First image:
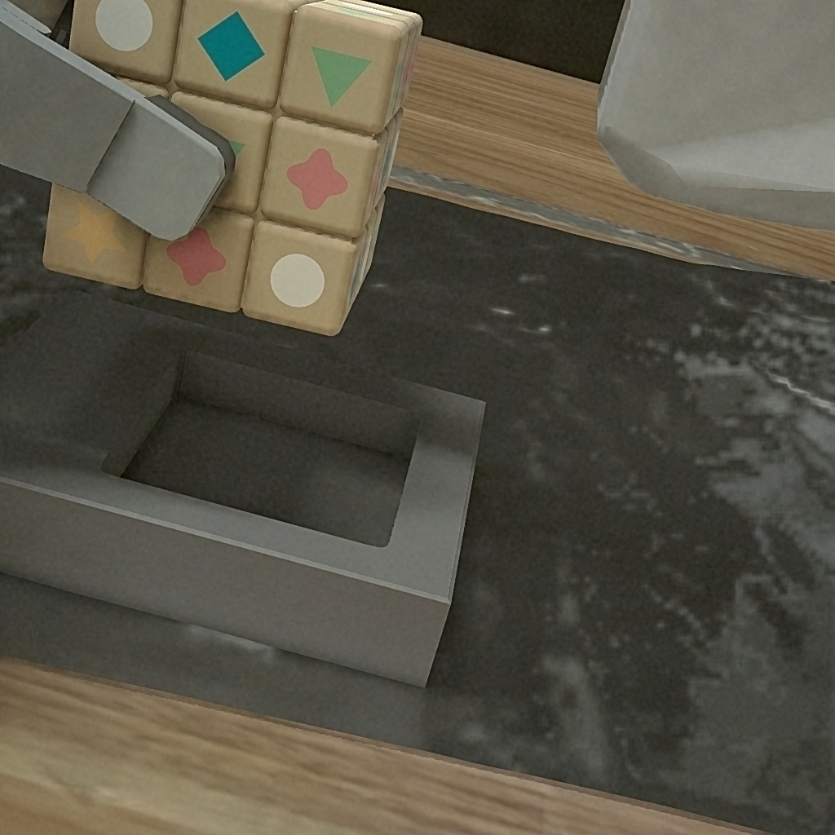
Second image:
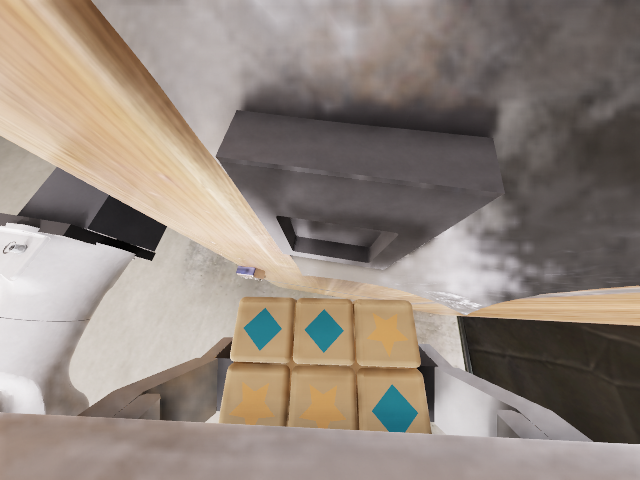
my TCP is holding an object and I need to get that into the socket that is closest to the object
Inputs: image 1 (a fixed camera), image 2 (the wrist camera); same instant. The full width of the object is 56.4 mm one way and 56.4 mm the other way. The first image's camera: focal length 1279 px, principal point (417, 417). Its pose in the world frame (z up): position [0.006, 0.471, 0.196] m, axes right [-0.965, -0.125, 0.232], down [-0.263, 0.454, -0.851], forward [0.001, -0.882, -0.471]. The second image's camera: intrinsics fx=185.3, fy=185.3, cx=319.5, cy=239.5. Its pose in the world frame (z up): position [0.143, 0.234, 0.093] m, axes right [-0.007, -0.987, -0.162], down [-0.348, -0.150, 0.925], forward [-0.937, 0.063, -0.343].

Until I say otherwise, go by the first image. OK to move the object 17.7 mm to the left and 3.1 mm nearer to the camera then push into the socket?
No. That move goes the wrong way. Swing the object's tail end 8° nearer to the camera, pivoting on its leading end. Shift the object 17.7 mm to the right and 3.1 mm nearer to the camera. Then slide it straight in.
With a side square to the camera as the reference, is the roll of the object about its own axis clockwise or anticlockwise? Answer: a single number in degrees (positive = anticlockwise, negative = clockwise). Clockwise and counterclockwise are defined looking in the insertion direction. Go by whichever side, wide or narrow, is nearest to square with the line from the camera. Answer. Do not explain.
-10
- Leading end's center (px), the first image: (221, 271)
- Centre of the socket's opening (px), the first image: (275, 439)
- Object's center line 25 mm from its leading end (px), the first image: (242, 150)
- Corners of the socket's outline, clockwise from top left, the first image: (182, 348), (423, 413), (387, 550), (96, 470)
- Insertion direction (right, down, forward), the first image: [-0.23, 0.85, 0.47]
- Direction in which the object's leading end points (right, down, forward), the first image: [-0.22, 0.91, 0.34]
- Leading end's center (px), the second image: (324, 302)
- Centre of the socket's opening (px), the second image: (332, 244)
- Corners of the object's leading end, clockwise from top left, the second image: (239, 295), (412, 299), (371, 306), (278, 304)
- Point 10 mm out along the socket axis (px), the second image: (330, 260)
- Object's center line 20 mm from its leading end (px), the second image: (324, 352)
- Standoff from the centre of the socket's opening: 34.9 mm
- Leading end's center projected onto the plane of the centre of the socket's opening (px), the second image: (334, 233)
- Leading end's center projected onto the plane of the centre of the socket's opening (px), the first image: (195, 417)
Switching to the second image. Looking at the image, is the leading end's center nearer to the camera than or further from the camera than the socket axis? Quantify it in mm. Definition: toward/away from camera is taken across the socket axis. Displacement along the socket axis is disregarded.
Nearer, 18.0 mm
